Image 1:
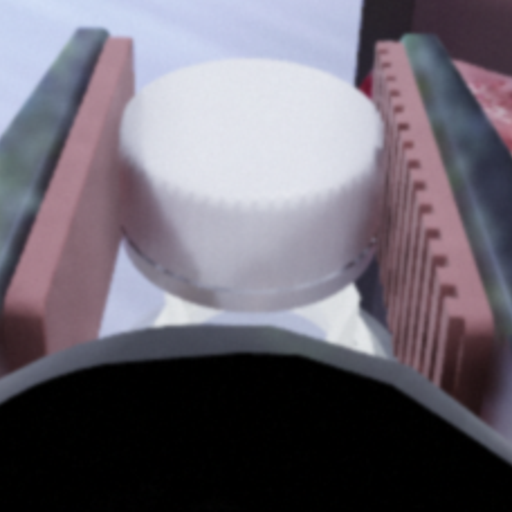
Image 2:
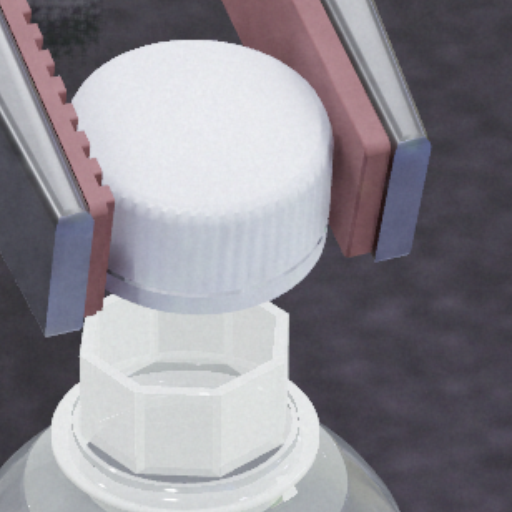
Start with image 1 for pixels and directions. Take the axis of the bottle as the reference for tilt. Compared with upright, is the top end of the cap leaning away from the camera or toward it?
away
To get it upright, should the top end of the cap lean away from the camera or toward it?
toward
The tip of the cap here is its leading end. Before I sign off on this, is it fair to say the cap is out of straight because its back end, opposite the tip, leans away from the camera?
Yes
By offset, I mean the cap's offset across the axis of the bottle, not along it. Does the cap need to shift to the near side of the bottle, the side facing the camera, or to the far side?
far
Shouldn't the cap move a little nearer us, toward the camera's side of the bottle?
No
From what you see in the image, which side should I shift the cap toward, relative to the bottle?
The right
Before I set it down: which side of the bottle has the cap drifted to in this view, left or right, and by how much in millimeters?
Left, 1.7 millimeters
